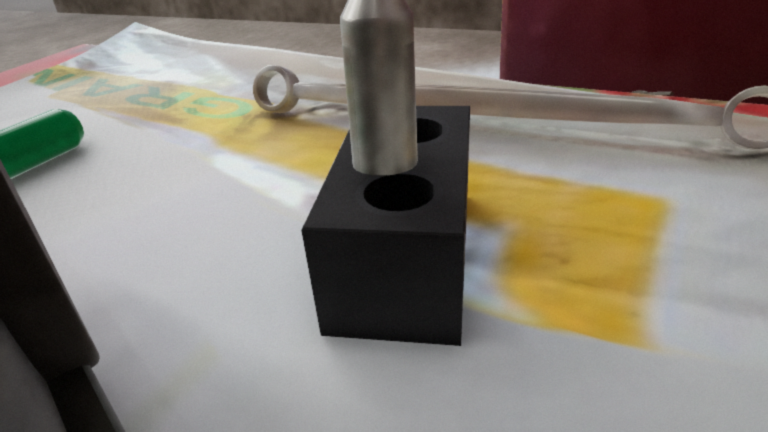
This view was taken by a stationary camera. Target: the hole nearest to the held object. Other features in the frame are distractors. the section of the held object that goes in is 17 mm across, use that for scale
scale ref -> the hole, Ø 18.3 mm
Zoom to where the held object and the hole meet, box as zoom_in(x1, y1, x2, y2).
zoom_in(260, 0, 510, 250)
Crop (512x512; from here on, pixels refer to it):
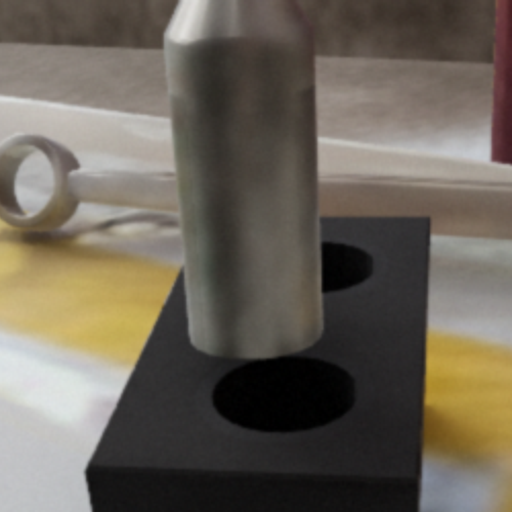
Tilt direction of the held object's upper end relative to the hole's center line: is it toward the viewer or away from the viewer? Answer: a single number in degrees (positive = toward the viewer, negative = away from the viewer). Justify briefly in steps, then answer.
If it were straight, the held object would be seen about 61° from end-on
It's seen about 69° from end-on
Its upper end leans 69 - 61 = 8° away from the viewer, so its leading end points toward the viewer
So: -8
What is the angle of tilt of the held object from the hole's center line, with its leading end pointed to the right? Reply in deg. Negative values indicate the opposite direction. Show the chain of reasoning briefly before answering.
Leading end at [256, 336]
30 mm back along its center line: [244, 88]
If it were straight, that would be at [239, 97]
The difference has a component of 5.1 px to the right
At about 8.92 px/mm, that's 5.1 / 8.92 = 0.6 mm
Its upper end leans asin(0.6 / 30) = 1° that way, so its leading end points to the left
So: -1
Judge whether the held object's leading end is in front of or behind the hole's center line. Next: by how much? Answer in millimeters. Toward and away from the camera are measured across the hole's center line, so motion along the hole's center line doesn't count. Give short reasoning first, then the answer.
Leading end at [256, 336], hole at [284, 392]
Gap along the axis ≈ 5.8 mm
Pushed straight in, it lands at [258, 375]
Its miss has a component of 18.5 px away from the viewer
Scale that way ≈ 4.07 px/mm
Offset = 18.5 / 4.07 = 4.5 mm
So: Behind, 4.5 mm
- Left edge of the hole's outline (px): [211, 397]
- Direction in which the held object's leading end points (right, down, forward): [0.04, 0.89, 0.45]
